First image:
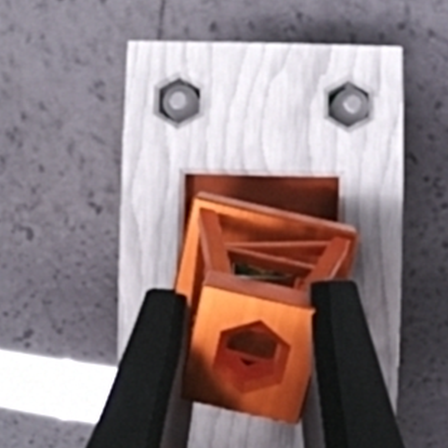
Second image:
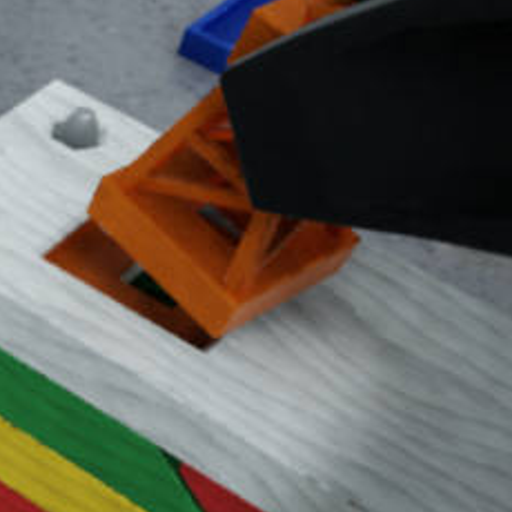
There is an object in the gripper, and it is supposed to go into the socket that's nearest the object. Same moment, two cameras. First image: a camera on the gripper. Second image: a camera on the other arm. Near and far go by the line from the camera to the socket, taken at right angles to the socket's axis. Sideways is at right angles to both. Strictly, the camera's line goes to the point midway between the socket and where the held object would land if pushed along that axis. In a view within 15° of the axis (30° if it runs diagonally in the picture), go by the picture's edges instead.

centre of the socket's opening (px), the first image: (260,253)
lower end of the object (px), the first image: (258,285)
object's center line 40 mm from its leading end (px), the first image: (251,355)
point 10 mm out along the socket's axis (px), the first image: (260,256)
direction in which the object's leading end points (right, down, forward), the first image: [0.02, 0.01, 1.00]
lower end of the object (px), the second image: (210,244)
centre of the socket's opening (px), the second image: (170,254)
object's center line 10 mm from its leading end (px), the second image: (238,197)
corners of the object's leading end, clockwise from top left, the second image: (82,213), (208,155), (338,274), (213,342)
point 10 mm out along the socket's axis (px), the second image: (188,205)
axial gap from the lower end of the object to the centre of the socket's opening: 0.6 cm
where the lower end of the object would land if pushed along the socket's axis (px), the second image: (199,271)
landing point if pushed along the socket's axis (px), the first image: (258,282)

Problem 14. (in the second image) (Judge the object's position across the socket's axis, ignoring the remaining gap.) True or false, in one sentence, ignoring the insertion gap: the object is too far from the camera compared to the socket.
False, it is not too far from the camera.

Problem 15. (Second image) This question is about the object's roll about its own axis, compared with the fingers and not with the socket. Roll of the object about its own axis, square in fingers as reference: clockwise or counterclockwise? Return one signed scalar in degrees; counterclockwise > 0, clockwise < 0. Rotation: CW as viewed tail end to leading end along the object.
-12

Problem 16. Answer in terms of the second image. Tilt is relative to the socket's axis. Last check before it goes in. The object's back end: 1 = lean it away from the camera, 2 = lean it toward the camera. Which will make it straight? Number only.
1

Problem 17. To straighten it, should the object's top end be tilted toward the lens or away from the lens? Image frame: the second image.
Away from the lens, 3 degrees.

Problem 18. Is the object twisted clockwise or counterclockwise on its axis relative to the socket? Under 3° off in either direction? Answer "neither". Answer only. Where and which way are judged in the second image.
clockwise

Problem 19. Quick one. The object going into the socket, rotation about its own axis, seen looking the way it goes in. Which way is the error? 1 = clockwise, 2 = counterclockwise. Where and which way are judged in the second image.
1

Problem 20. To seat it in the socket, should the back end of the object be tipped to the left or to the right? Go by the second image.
left

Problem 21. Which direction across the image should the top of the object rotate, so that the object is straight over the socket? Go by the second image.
Left
